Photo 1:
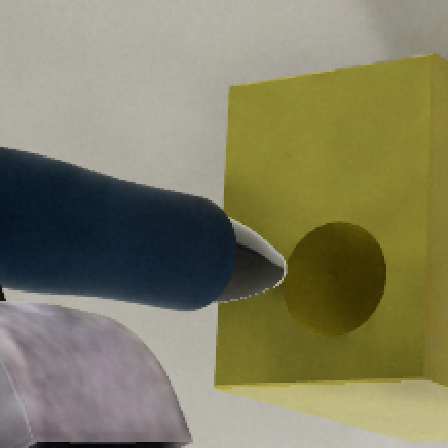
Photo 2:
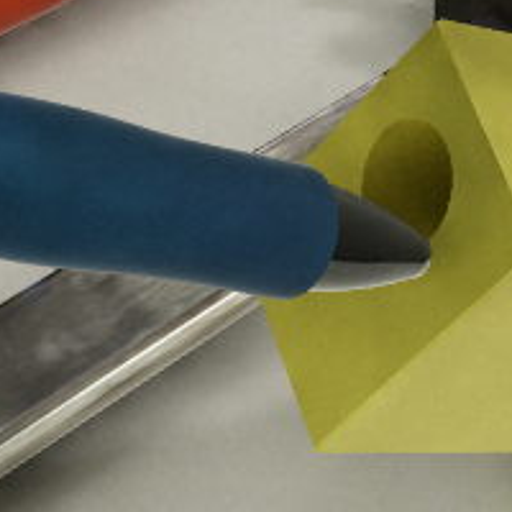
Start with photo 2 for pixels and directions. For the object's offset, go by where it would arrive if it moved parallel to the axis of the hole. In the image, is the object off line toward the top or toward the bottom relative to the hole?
Toward the bottom
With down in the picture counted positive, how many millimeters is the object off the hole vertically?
6 mm
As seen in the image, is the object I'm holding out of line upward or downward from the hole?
downward
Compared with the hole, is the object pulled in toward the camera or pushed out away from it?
Pulled in
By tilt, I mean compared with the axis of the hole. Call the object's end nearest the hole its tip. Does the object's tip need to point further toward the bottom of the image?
No
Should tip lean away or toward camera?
toward
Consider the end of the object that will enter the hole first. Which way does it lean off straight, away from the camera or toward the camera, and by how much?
Away from the camera, 4.3°
